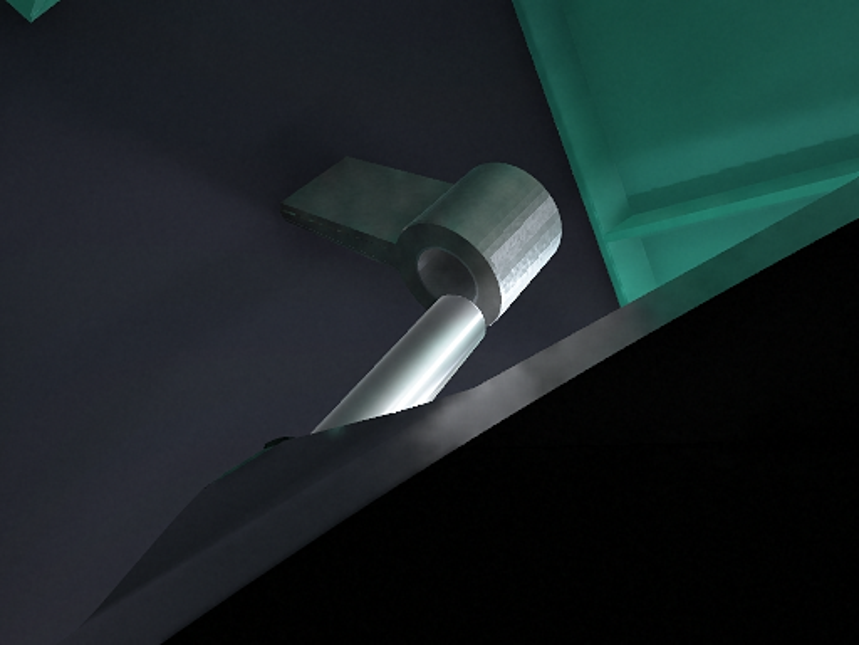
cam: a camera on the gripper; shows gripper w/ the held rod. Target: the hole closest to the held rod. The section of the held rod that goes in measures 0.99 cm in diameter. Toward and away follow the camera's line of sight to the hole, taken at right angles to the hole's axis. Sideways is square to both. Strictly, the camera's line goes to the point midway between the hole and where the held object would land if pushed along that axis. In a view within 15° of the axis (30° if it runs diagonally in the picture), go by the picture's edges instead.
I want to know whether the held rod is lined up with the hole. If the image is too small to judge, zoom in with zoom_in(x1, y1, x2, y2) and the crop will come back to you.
zoom_in(300, 150, 590, 440)
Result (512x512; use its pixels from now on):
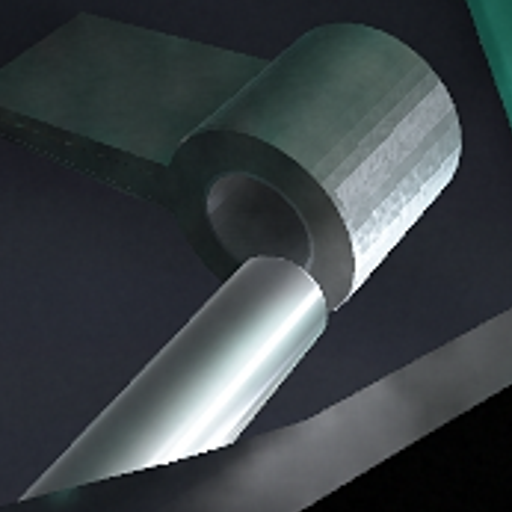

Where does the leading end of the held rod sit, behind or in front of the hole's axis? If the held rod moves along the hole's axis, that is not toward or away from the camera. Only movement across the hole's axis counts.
Behind

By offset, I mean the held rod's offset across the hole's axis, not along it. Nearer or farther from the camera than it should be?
farther

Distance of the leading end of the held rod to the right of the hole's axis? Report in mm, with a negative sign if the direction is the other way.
6.4

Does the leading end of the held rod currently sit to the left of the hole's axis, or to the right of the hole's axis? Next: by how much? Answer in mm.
6.4 mm right

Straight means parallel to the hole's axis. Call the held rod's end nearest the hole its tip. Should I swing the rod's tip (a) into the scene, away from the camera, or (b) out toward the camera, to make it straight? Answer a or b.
b

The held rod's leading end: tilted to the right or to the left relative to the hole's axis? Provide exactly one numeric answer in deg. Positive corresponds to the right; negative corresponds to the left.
-1

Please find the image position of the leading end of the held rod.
(286, 293)

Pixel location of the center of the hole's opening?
(257, 227)

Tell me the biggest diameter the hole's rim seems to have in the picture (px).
123

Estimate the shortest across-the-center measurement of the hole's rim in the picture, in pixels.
75

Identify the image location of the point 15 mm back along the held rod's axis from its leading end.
(201, 389)

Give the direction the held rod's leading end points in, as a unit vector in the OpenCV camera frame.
[0.53, -0.57, 0.63]

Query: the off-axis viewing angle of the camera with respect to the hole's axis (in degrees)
52

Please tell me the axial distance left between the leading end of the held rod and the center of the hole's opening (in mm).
1.3

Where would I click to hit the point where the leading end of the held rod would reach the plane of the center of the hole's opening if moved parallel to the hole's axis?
(293, 286)
